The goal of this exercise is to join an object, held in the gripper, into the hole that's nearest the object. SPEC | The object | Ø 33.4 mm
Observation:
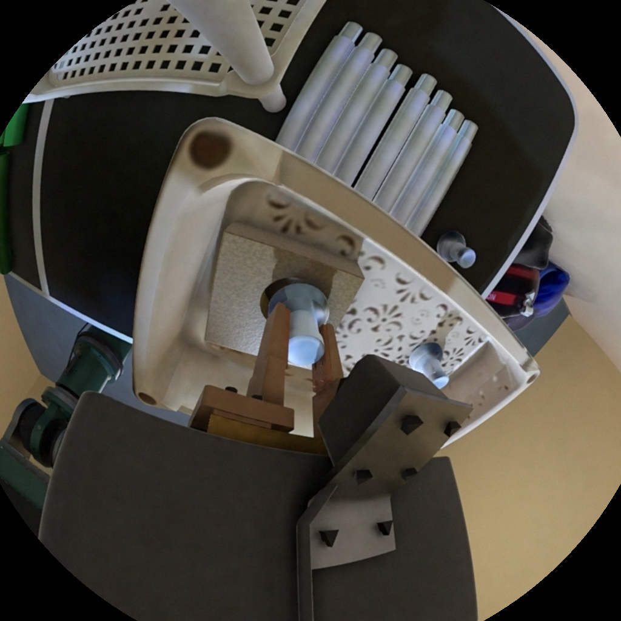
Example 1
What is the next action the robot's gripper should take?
Swing the object's tail end 4.7° left, pivoting on its leading end. Move the object 4.1 mm left and 2.5 mm to the far side. Then push it straight in.
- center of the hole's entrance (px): (291, 306)
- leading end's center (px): (298, 309)
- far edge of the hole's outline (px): (290, 330)
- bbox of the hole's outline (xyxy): [259, 277, 323, 330]
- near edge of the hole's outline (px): (292, 277)
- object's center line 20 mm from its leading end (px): (301, 332)
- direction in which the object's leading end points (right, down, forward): [-0.11, -0.57, 0.82]
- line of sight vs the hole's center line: 34.0°
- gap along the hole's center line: 7.2 mm
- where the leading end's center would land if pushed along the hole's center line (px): (298, 302)
